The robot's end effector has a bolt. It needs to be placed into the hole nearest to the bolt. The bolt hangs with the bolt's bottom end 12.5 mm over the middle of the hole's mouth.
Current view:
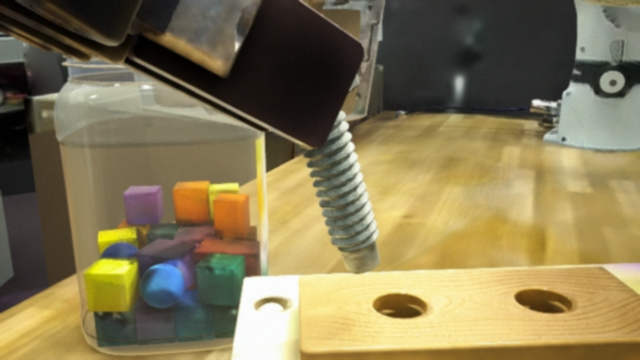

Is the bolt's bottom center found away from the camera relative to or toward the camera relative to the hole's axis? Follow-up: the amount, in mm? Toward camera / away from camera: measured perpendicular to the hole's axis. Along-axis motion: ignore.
toward, 5.2 mm
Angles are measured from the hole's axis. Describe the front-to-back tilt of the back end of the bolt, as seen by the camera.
Leaning toward the camera
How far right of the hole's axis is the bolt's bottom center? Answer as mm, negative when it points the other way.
-8.9
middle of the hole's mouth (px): (399, 304)
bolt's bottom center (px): (363, 265)
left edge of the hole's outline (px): (372, 303)
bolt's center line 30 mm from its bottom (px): (328, 149)
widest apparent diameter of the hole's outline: 55 px
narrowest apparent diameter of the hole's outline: 25 px
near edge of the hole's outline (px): (400, 318)
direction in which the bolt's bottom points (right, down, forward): [0.28, 0.90, 0.33]
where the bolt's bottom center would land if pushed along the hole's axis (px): (363, 313)
